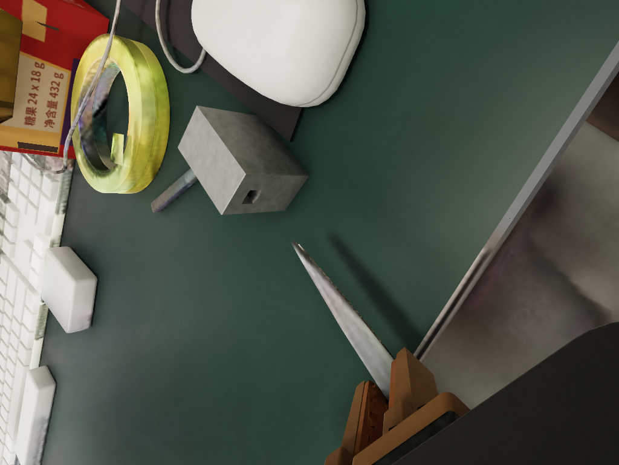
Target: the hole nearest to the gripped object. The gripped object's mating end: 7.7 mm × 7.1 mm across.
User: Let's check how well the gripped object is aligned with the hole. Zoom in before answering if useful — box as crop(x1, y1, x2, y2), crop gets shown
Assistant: crop(220, 160, 390, 330)
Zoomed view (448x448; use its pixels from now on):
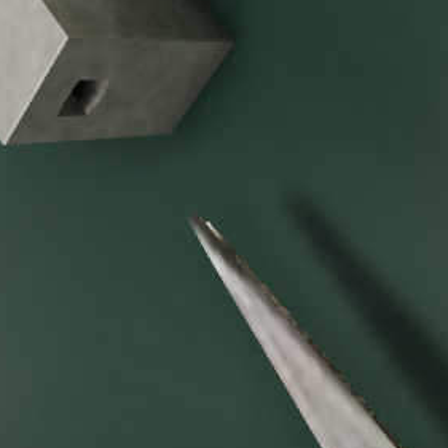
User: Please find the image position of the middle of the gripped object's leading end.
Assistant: (198, 220)
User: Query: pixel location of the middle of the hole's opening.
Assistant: (84, 98)
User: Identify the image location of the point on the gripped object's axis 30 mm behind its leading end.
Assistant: (308, 373)
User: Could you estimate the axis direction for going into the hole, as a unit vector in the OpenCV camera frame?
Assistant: [-0.55, -0.74, 0.39]
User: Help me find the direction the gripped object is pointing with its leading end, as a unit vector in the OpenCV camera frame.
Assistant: [-0.55, -0.73, 0.41]
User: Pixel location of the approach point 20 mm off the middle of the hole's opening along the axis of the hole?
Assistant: (145, 184)
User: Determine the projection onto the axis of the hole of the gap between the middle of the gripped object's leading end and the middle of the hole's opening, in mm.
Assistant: 31.5 mm
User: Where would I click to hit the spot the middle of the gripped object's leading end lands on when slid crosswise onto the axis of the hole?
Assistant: (183, 238)
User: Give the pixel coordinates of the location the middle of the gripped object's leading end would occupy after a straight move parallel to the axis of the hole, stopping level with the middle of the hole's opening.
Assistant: (98, 80)
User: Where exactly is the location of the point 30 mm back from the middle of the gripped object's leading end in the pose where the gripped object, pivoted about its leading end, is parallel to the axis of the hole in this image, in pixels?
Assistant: (309, 373)
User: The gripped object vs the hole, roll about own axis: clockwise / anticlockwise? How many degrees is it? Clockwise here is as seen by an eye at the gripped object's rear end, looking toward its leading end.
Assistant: Clockwise, 28°
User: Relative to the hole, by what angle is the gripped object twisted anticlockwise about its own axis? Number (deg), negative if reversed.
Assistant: -28
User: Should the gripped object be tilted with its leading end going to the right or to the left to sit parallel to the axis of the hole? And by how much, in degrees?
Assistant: 0°
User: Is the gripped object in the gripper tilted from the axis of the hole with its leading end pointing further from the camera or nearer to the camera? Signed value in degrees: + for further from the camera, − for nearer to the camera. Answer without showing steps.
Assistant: +1
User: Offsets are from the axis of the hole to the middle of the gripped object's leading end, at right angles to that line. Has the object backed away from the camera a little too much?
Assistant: No
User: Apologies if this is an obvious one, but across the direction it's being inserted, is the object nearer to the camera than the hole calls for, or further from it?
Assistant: nearer
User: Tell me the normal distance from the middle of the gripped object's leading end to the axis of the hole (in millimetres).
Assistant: 4.2 mm
